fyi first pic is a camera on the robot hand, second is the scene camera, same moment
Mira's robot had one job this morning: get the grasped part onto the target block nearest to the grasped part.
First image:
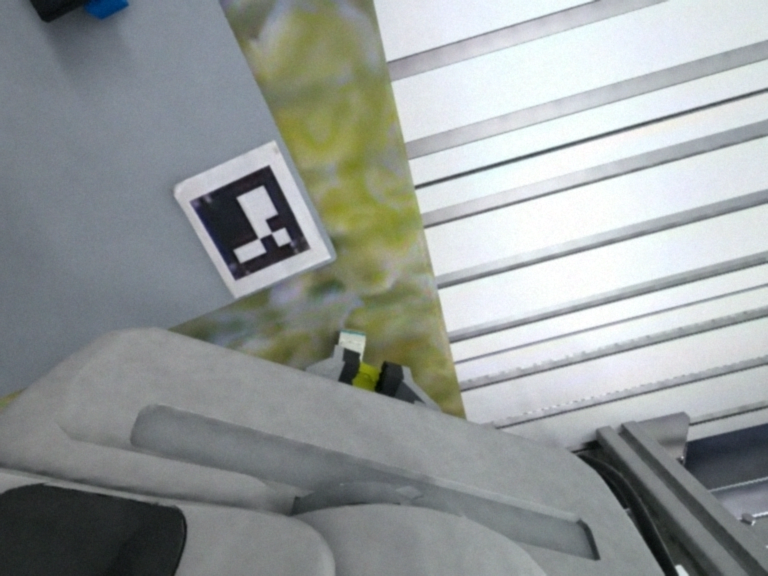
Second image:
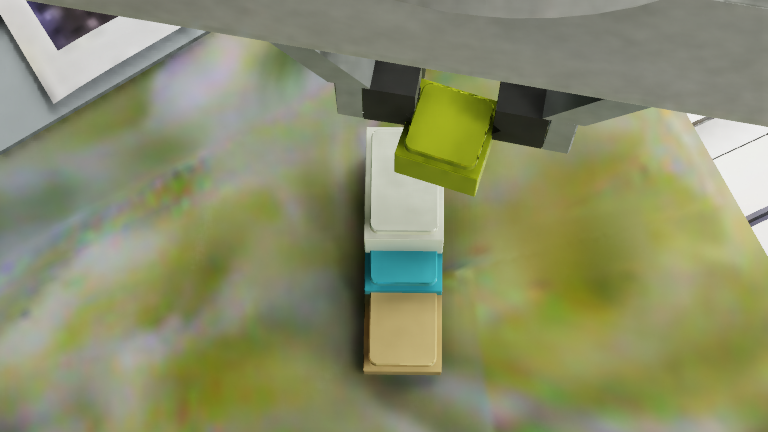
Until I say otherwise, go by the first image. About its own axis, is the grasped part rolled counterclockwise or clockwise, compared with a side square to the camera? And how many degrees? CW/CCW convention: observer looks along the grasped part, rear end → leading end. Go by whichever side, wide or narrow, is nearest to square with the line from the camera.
26.1 deg clockwise
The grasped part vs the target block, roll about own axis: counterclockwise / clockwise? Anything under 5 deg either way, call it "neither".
Clockwise
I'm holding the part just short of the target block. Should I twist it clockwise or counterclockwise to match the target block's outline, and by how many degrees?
Counterclockwise, 17.4 degrees.
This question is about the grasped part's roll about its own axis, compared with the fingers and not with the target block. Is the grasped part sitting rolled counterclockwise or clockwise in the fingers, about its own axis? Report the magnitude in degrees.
7.7 deg clockwise
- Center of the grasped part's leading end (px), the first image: (361, 375)
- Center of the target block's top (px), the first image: (348, 359)
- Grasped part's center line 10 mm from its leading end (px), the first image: (360, 385)
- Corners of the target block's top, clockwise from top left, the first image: (340, 342), (363, 345), (356, 376), (334, 373)
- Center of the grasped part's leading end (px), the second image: (446, 147)
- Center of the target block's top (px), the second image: (404, 179)
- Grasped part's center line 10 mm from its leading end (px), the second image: (449, 127)
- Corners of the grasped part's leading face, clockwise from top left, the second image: (419, 97), (499, 122), (474, 197), (393, 172)
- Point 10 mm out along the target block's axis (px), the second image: (404, 162)
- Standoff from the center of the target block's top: 16 mm
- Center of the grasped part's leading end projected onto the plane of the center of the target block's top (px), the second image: (444, 176)
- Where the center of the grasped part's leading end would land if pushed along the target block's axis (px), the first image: (361, 360)
